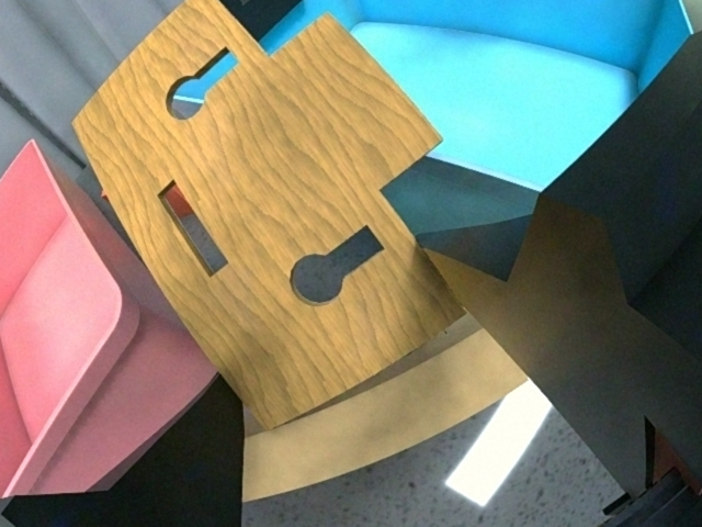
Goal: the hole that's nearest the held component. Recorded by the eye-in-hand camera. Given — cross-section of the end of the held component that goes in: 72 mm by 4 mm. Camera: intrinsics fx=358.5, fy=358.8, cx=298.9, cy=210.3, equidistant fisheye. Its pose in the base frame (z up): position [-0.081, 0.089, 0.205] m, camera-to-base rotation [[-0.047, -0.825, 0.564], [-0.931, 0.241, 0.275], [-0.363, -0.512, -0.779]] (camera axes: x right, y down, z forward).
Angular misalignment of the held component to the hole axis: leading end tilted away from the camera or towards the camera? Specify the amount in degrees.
1° away
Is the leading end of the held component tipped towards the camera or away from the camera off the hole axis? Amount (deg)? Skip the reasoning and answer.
1° away
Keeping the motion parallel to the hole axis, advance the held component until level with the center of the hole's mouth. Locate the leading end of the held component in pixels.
[374, 406]
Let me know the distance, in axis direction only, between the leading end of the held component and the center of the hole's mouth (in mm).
9.8
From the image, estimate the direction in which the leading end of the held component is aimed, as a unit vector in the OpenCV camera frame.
[0.59, 0.80, -0.13]
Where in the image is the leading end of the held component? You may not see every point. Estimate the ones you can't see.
[360, 380]
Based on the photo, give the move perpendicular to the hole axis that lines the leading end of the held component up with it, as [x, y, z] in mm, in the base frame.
[13.6, 8.9, -27.6]
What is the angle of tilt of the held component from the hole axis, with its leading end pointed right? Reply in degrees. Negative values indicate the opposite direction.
9
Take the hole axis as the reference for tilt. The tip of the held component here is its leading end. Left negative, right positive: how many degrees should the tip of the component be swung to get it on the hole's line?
-9°
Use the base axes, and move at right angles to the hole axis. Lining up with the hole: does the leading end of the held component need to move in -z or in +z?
-z
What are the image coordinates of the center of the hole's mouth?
[360, 376]
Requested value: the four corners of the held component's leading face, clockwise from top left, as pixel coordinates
[270, 424], [463, 309], [466, 314], [267, 431]
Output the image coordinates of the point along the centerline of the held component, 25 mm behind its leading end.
[309, 314]
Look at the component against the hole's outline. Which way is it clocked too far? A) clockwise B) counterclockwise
A
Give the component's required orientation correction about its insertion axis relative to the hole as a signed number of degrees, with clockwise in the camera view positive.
-7°
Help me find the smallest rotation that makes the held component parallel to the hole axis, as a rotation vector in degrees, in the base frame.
[3, 4, -7]
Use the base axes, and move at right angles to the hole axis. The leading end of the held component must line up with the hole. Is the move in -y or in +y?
+y
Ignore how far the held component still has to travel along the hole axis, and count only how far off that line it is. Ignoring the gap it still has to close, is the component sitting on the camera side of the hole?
Yes
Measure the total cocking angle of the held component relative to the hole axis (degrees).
9
